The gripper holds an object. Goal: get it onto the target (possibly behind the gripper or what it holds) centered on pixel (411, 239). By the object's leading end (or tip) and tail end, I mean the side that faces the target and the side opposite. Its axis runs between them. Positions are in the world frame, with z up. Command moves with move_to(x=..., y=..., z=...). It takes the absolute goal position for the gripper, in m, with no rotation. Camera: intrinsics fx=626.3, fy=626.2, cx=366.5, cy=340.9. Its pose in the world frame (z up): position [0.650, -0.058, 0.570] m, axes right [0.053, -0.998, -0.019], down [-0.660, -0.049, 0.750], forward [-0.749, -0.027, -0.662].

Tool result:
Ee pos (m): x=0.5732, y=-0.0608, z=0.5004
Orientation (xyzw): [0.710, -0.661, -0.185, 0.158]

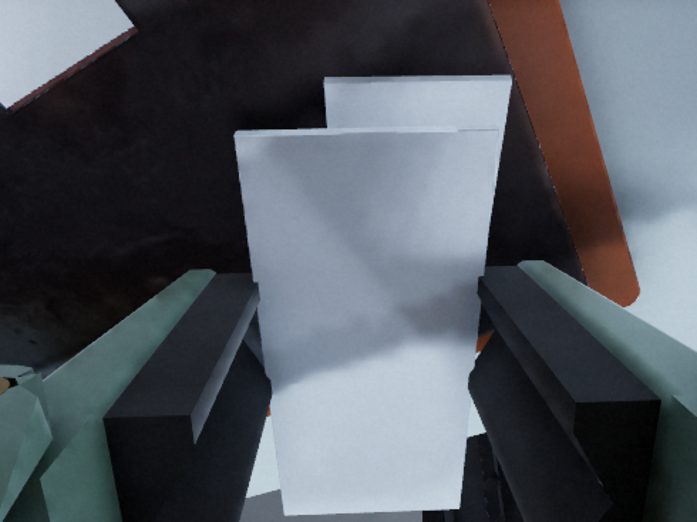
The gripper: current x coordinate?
0.5732 m
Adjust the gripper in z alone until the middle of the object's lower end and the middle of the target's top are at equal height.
move_to(x=0.5732, y=-0.0608, z=0.4553)
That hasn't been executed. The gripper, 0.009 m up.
move_to(x=0.5732, y=-0.0608, z=0.5094)
